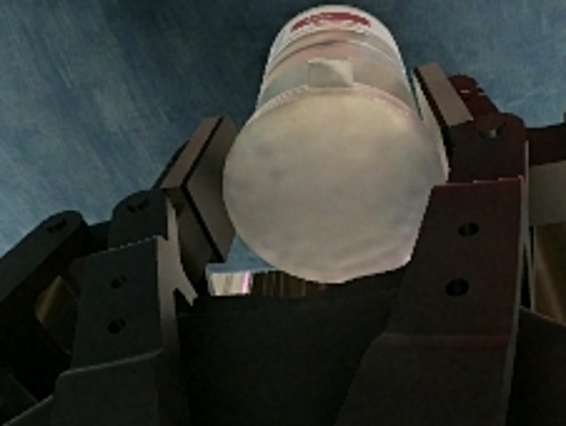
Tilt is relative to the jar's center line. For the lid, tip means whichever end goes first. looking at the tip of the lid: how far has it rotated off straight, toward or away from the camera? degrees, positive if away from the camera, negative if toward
+14°
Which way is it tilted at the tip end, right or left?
right
